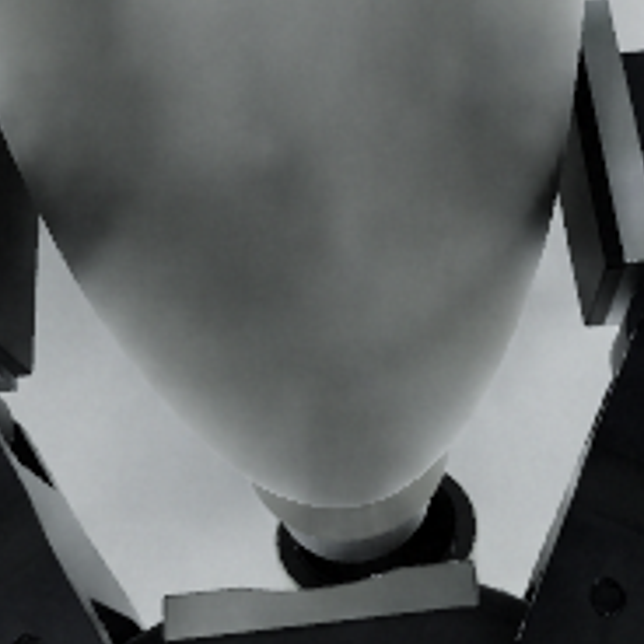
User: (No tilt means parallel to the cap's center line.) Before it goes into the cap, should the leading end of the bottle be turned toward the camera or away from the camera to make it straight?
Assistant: toward
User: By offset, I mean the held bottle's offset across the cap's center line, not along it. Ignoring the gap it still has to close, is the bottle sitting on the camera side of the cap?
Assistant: No
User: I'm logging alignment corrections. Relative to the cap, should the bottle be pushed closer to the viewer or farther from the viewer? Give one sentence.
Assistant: It should be pushed closer to the viewer.
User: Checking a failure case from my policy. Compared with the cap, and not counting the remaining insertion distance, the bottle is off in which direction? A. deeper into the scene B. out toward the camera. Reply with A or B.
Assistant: A
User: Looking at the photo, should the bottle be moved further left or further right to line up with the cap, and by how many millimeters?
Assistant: Further right, 4 mm
